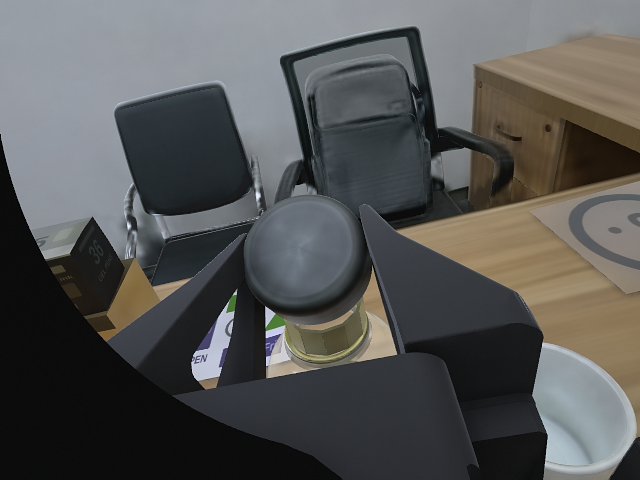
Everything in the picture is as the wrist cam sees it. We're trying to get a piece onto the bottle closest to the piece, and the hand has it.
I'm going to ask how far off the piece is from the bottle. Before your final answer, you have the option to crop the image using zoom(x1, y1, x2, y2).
zoom(220, 170, 490, 440)
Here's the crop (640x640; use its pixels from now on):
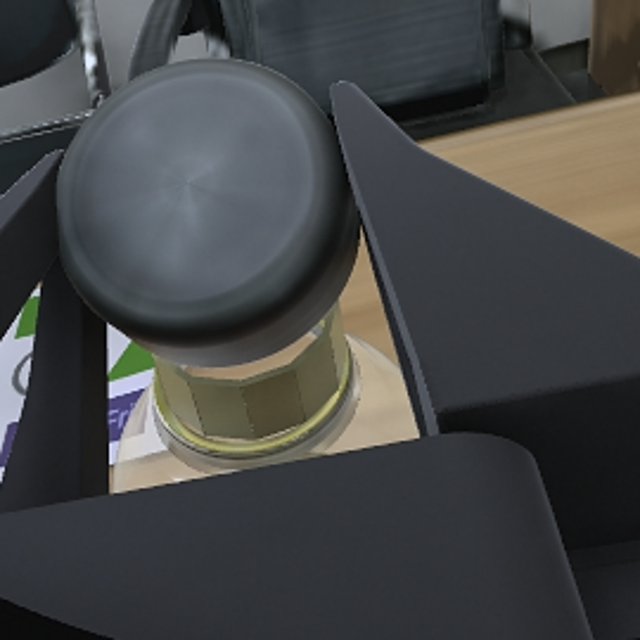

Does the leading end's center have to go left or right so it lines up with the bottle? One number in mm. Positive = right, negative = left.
-0.4

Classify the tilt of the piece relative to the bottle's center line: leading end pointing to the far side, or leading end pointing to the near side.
far side

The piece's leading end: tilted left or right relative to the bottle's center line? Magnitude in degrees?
right, 9°

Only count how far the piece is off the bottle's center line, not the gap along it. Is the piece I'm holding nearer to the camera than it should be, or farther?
It's nearer than it should be.

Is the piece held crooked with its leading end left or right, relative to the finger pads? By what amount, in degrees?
right, 1°
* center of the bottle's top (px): (239, 309)
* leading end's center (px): (221, 228)
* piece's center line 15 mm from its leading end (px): (194, 191)
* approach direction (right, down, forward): [0.18, 0.80, 0.57]
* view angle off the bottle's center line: 46°
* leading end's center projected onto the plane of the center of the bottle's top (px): (256, 368)
